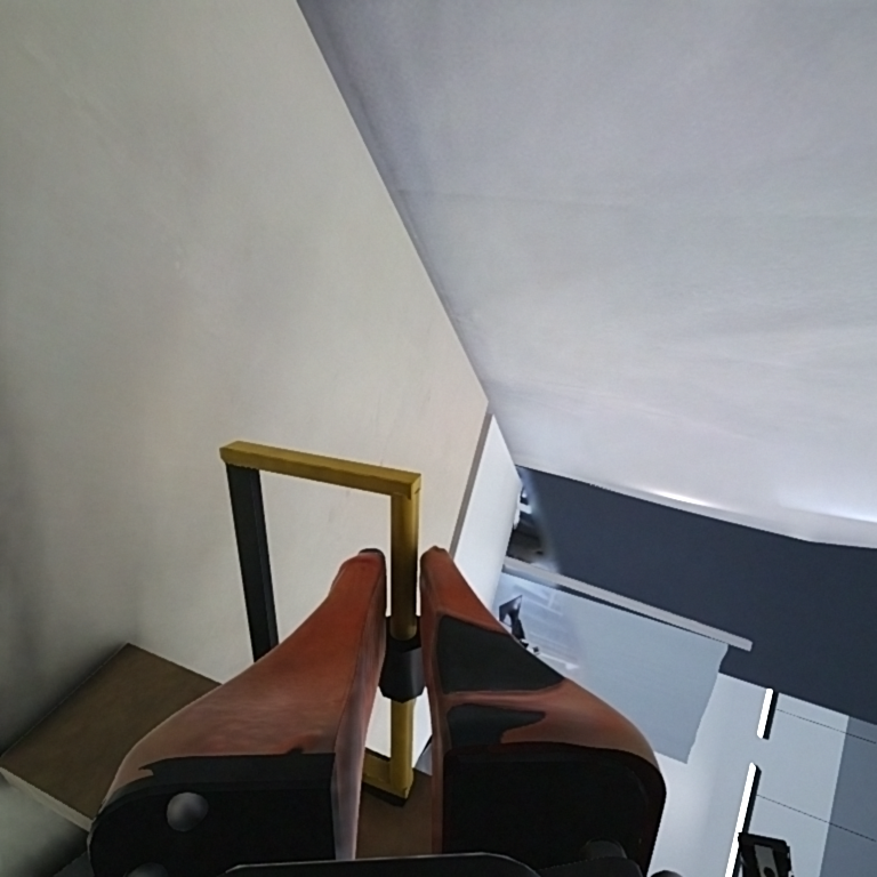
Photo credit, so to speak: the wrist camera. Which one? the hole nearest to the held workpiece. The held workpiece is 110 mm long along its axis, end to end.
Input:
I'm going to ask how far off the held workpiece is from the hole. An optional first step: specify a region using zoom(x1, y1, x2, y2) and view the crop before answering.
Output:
zoom(10, 280, 540, 810)
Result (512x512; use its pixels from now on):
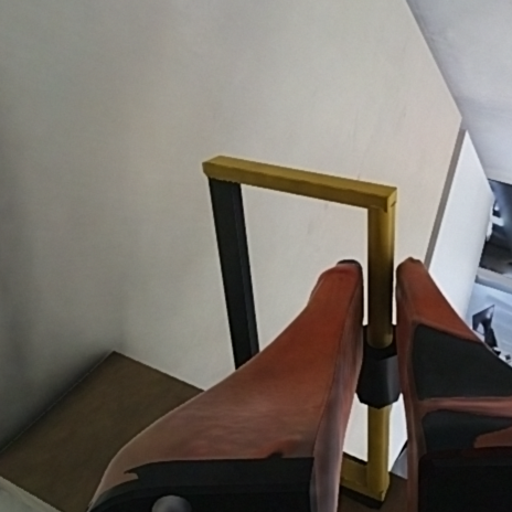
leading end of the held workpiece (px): (312, 463)
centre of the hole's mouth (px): (310, 463)
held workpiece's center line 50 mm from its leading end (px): (305, 352)
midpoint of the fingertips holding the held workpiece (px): (378, 288)
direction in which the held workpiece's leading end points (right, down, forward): [-0.04, 0.93, 0.35]
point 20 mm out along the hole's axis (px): (308, 432)
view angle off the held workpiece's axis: 34°
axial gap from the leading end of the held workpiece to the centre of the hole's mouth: 4 mm
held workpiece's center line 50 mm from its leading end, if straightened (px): (306, 373)
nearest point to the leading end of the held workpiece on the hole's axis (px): (310, 457)
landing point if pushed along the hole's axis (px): (312, 469)
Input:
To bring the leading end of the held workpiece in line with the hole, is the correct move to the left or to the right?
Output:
left
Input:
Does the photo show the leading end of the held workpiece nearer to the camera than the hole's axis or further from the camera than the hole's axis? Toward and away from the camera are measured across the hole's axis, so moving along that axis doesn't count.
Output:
nearer
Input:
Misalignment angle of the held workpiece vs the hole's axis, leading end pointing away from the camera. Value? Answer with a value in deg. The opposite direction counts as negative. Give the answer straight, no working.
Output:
-8
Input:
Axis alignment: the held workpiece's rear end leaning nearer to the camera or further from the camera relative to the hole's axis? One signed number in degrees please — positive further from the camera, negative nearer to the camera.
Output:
8
